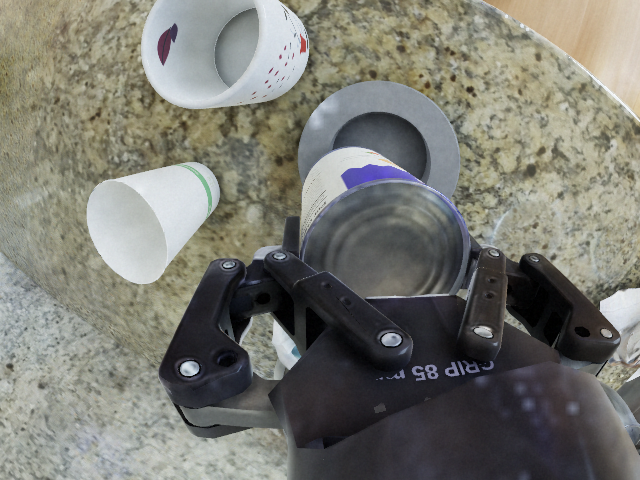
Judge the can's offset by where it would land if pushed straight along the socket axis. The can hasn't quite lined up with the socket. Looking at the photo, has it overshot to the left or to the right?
It has overshot to the left.

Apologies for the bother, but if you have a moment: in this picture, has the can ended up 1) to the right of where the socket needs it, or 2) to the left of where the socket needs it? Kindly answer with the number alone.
2

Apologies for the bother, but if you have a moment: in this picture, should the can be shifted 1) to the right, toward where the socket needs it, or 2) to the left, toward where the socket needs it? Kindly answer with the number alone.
1

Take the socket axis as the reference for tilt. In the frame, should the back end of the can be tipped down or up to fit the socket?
down

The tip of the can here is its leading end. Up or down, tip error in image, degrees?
Down 3°

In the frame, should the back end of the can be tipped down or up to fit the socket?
down

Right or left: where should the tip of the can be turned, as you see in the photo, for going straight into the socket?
right

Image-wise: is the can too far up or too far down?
Too far down

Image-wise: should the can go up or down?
Up
